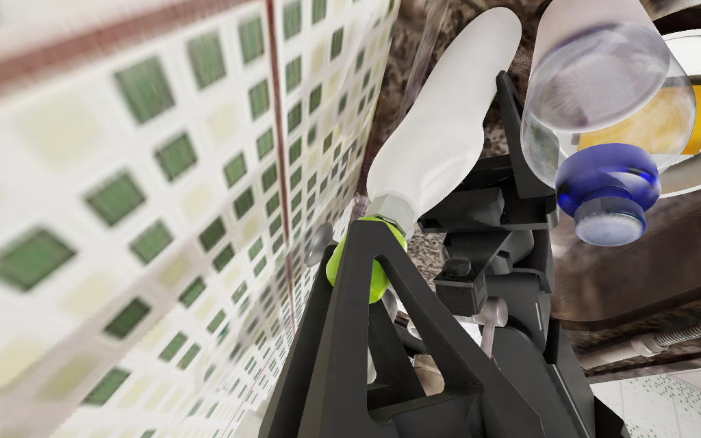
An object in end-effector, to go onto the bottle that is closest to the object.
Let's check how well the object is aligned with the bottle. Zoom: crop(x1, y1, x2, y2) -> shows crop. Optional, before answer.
crop(330, 180, 430, 280)
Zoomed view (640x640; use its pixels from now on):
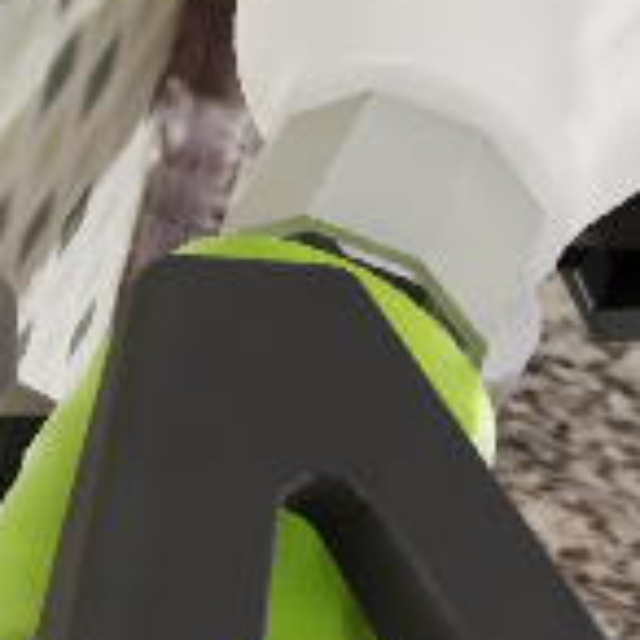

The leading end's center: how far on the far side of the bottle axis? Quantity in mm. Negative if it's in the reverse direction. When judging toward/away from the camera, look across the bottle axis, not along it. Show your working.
Leading end at (317, 372), bottle at (341, 326)
Gap along the axis ≈ 3.1 mm
Pushed straight on, it lands at (334, 339)
Its miss has a component of 14.3 px to the far side
Scale that way ≈ 8.52 px/mm
Offset = 14.3 / 8.52 = 1.7 mm
=> 1.7

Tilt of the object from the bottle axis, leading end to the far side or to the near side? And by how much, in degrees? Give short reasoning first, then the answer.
Leading end at (317, 372)
10 mm back along its center line: (252, 478)
If it were straight, that would be at (260, 483)
The difference has a component of 0.2 px to the near side
At about 7.86 px/mm, that's 0.2 / 7.86 = 0.0 mm
Its tail end leans asin(0.0 / 10) = 0° that way
=> 0 degrees

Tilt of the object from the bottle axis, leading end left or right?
right

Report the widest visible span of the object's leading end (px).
388 px

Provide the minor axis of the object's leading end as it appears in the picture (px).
220 px

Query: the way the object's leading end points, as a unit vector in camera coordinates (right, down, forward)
[0.49, -0.66, 0.57]

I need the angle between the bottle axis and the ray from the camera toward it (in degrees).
54 degrees

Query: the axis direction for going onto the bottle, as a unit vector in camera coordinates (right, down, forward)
[0.43, -0.69, 0.58]
